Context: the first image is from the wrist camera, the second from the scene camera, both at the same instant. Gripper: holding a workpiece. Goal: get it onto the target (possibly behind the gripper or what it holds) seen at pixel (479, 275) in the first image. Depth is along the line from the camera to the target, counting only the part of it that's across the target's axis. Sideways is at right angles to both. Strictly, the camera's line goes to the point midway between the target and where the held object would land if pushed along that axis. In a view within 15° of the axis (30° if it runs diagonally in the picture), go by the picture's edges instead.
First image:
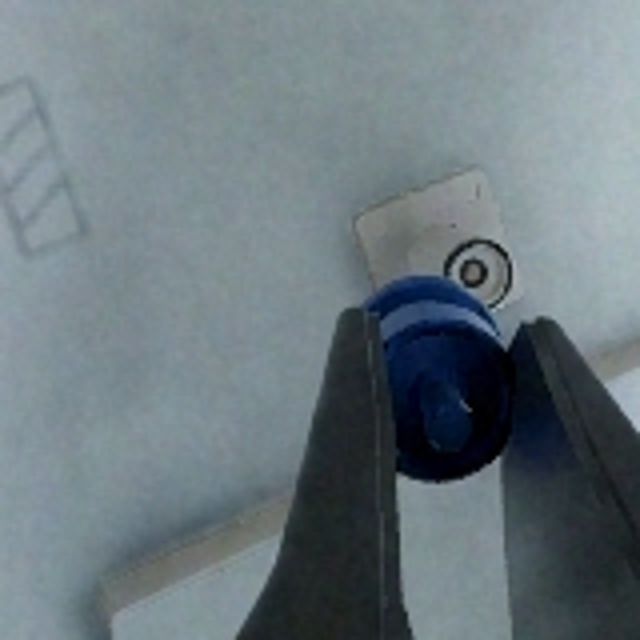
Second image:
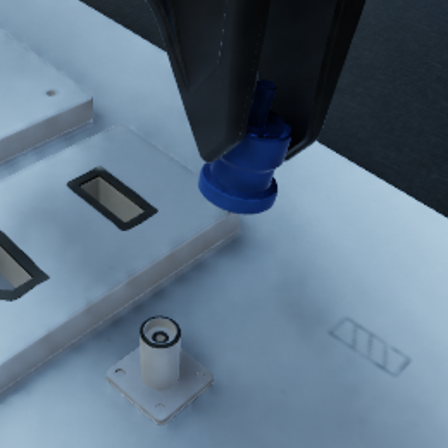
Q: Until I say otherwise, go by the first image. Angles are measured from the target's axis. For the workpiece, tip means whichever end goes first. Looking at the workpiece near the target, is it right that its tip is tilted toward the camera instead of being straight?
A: No

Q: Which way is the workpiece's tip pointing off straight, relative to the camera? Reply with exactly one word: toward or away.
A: away

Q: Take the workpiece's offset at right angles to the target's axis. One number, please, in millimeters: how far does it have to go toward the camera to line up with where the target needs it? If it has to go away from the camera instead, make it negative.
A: -12.0 mm

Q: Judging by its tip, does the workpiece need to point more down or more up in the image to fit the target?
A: down

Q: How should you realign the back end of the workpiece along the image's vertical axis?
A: Tilt it up

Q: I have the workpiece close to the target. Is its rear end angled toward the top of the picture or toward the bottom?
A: Bottom

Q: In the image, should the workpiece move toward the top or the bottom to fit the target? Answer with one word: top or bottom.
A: top

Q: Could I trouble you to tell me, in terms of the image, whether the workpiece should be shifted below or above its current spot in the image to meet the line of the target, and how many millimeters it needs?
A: Above, 9.6 mm
